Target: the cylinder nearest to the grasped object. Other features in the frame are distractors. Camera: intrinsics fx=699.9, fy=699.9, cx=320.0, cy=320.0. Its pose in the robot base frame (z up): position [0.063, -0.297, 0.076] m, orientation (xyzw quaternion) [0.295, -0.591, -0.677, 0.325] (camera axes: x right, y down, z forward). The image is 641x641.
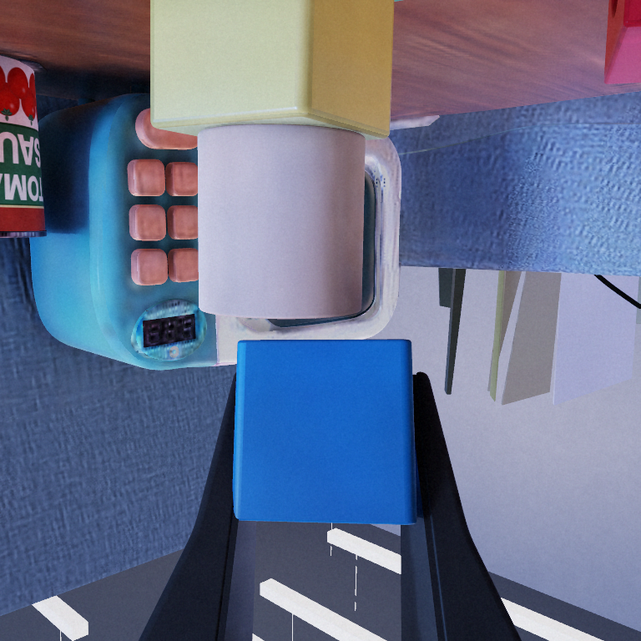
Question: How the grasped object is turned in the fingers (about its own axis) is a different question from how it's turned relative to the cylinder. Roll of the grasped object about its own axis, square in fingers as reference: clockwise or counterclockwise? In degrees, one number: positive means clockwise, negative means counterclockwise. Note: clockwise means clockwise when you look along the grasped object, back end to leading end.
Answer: -7

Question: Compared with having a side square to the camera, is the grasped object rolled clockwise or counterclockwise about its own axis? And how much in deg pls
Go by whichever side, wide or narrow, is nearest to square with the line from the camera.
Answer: 6 degrees counterclockwise

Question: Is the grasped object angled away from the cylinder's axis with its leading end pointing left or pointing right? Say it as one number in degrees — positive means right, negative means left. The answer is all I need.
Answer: 0

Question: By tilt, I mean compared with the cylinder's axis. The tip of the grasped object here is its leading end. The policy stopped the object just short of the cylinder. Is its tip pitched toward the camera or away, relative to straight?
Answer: Its tip is pitched away from the camera.

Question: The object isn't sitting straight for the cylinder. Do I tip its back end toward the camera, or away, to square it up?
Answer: Away

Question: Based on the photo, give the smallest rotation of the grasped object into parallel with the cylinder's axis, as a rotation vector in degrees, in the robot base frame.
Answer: [-10, -12, 0]

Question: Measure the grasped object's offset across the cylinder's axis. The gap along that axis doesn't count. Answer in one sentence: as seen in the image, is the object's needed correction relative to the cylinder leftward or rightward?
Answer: Its needed correction is leftward.

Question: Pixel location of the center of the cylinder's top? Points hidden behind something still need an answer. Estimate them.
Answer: (280, 309)

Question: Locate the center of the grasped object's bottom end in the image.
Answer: (331, 348)

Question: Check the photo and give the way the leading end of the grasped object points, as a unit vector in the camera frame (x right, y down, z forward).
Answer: [0.01, -0.99, 0.14]

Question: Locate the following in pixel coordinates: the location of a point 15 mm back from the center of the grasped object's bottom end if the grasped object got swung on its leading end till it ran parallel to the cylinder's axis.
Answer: (330, 428)

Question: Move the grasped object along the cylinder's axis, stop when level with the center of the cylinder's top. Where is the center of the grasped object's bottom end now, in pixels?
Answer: (332, 308)
